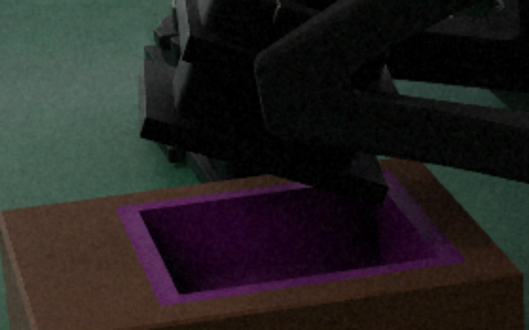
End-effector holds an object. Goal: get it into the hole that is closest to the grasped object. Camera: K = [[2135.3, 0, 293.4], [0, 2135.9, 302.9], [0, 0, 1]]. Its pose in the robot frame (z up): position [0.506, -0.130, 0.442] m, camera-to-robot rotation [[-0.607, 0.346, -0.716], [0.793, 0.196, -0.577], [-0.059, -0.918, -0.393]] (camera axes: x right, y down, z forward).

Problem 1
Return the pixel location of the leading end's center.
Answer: (255,139)
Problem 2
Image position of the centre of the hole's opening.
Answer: (282,233)
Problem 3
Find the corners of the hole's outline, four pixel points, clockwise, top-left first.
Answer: (138,210), (374,178), (439,257), (179,294)
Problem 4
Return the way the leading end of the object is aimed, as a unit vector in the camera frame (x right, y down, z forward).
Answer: [-0.31, 0.90, 0.32]
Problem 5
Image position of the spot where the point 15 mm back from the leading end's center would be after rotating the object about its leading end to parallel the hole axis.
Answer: (249,59)
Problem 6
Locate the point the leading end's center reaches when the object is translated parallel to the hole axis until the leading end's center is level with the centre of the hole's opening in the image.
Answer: (261,230)
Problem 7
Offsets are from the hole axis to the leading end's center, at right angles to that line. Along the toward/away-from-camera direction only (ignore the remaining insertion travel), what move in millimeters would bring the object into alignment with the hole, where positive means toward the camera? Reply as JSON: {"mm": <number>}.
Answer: {"mm": 2}
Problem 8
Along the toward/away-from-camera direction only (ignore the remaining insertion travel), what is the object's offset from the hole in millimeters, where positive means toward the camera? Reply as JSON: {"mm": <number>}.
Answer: {"mm": -2}
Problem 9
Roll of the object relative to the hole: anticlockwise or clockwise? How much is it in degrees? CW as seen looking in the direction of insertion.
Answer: 9° clockwise
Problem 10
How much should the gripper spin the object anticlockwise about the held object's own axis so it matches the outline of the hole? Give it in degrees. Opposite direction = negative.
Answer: 9
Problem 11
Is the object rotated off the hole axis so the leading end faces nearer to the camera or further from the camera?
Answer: nearer
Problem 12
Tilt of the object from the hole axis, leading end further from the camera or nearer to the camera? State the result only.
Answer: nearer
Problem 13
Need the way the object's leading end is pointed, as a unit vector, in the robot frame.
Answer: [0.27, -0.25, -0.93]
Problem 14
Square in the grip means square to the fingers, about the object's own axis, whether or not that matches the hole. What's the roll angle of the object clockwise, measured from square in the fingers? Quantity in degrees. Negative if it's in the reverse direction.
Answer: 9
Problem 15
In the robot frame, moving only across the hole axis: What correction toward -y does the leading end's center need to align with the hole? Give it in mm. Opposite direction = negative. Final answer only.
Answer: -4
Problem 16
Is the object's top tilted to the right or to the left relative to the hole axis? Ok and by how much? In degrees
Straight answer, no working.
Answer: 21° right
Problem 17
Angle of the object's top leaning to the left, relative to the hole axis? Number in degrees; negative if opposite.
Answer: -21
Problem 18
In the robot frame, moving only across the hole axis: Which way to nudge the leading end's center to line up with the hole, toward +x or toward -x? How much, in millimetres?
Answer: 1 mm -x
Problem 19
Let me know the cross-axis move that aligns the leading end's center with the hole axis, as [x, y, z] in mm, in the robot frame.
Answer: [-0.9, 4.3, 0.0]
